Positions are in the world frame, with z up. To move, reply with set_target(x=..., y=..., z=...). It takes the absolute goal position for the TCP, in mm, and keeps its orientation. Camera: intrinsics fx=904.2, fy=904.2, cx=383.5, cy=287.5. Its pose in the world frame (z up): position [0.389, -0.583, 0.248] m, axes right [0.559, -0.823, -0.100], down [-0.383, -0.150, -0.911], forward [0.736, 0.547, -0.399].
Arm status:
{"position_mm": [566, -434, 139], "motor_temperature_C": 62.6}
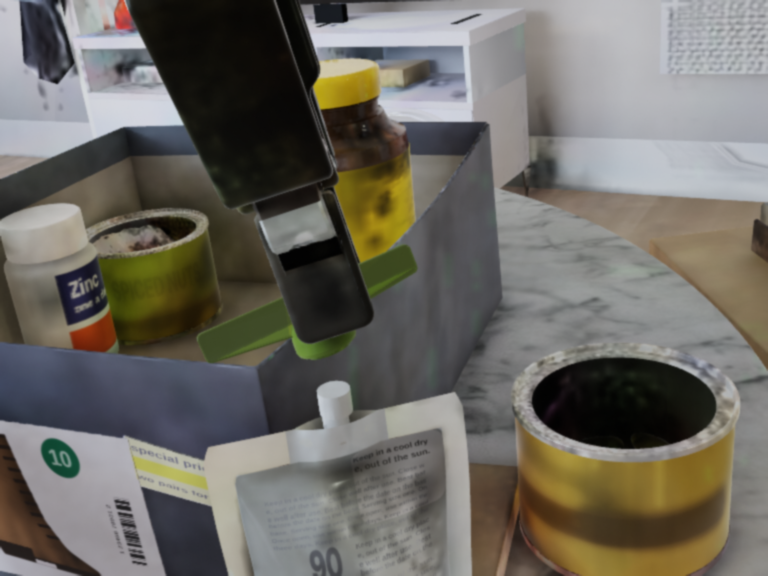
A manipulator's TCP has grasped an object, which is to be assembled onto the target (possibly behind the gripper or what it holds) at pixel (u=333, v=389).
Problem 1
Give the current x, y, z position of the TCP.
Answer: [566, -434, 139]
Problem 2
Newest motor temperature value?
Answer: 62.6 C
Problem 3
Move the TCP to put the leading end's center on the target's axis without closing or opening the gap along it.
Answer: set_target(x=566, y=-434, z=139)
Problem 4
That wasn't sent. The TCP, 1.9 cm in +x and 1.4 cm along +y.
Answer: set_target(x=585, y=-420, z=139)
